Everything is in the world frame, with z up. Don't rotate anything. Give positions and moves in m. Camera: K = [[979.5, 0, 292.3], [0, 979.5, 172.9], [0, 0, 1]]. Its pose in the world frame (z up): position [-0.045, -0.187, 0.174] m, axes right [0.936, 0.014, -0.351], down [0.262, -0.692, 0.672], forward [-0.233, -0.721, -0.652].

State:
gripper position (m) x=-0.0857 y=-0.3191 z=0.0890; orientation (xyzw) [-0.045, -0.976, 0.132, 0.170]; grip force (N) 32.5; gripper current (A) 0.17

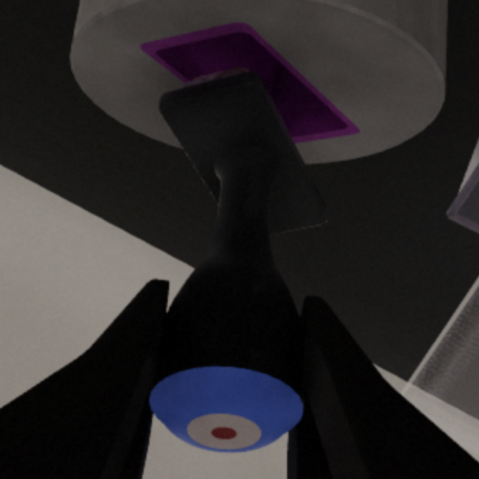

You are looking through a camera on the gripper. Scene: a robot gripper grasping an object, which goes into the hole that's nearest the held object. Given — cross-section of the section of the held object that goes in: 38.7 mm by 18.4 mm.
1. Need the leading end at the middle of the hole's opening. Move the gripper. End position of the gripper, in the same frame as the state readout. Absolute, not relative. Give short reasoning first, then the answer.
Now at x=-0.0857 y=-0.3191 z=0.0890
Move by x=-0.0008 y=0.0059 z=-0.0055
x: -0.0857 - 0.0008 = -0.0865
y: -0.3191 + 0.0059 = -0.3132
z: 0.0890 - 0.0055 = 0.0835
Answer: x=-0.0865 y=-0.3132 z=0.0835
